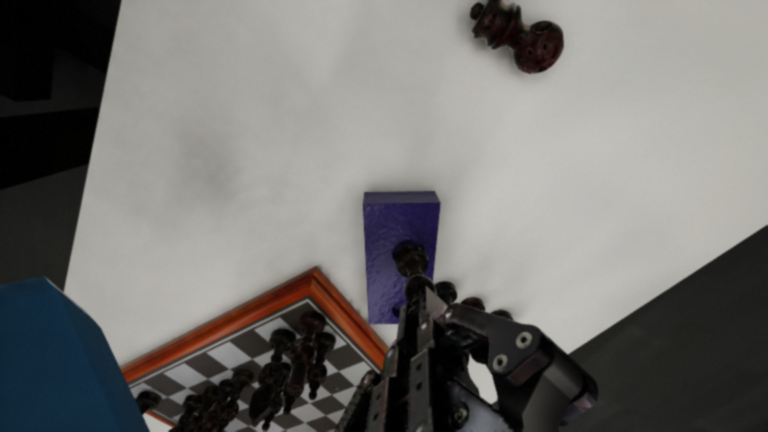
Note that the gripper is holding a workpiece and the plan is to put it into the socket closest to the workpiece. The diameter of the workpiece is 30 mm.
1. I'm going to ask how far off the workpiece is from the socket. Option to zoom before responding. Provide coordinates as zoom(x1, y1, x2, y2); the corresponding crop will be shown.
zoom(380, 220, 480, 320)
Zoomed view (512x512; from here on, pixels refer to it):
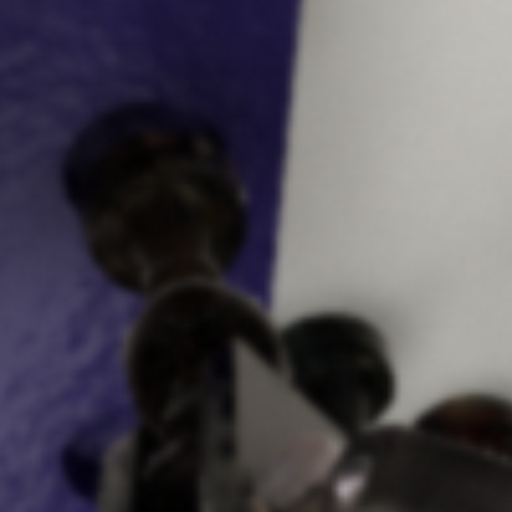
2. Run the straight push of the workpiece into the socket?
Not yet. Tilt the workpiece's tail end 5° further from the camera, pivoting on its leading end. Move the workpiece 1.7 mm to the left and 1.0 mm nearer to the camera. Then push it straight in.
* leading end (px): (160, 201)
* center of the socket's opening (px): (145, 172)
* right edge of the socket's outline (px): (228, 158)
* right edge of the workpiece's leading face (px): (242, 186)
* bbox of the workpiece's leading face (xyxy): [77, 128, 242, 271]
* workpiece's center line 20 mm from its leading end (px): (175, 263)
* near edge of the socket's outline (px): (133, 102)
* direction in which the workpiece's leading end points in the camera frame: [-0.03, -0.37, 0.93]
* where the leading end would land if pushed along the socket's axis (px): (155, 175)
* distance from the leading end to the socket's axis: 1.9 mm
